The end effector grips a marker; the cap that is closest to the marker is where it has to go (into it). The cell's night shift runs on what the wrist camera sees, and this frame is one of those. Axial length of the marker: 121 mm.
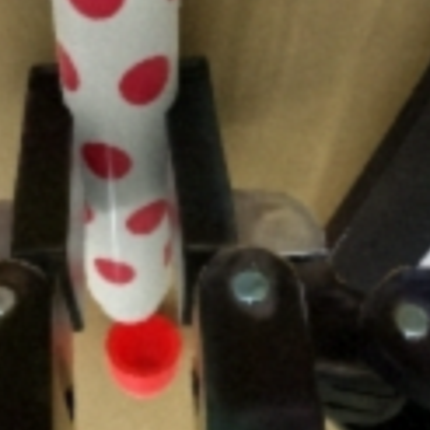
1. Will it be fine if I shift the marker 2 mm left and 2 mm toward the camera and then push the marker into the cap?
Not yet. That move goes the wrong way. Shift the marker 2 mm right and 2 mm toward the camera. Then slide it straight in.
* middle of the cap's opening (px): (143, 343)
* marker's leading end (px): (131, 313)
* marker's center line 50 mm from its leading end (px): (123, 168)
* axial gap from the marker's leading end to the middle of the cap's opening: 11 mm
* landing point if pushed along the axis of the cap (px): (132, 337)
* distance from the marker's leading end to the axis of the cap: 3 mm
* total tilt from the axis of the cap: 0 degrees
